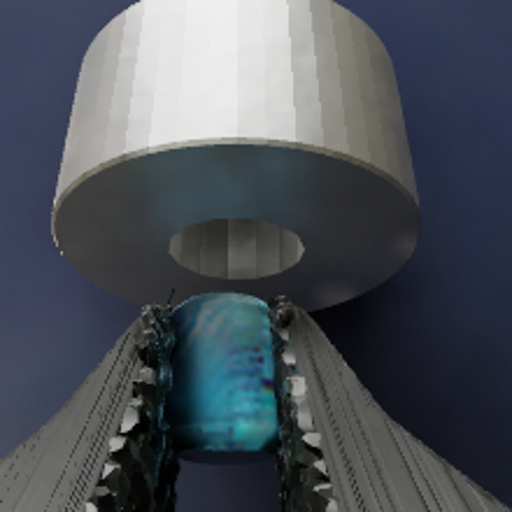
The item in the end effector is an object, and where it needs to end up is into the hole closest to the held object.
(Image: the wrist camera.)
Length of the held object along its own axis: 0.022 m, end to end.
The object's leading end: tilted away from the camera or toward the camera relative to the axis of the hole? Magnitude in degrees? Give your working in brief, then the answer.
If it were straight, the object would be seen about 67° from end-on
It's seen about 66° from end-on
Its tail end leans 67 - 66 = 1° toward the camera, so its leading end points away from the camera
Answer: 1° away
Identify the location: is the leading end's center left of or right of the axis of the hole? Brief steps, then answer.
Leading end at (224, 309), hole at (236, 251)
Gap along the axis ≈ 10.8 mm
Pushed straight in, it lands at (225, 245)
Its miss has a component of 10.8 px left
Scale that way ≈ 6.54 px/mm
Offset = 10.8 / 6.54 = 1.7 mm
Answer: left
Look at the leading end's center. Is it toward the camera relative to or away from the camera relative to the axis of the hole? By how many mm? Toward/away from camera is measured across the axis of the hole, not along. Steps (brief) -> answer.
Leading end at (224, 309), hole at (236, 251)
Gap along the axis ≈ 10.8 mm
Pushed straight in, it lands at (225, 245)
Its miss has a component of 5.7 px toward the camera
Scale that way ≈ 3.03 px/mm
Offset = 5.7 / 3.03 = 1.9 mm
Answer: 1.9 mm toward
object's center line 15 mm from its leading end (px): (223, 408)
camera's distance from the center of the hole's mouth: 11.0 cm
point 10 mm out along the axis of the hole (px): (235, 310)
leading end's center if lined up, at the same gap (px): (235, 314)
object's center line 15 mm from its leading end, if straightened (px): (223, 408)
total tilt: 1°
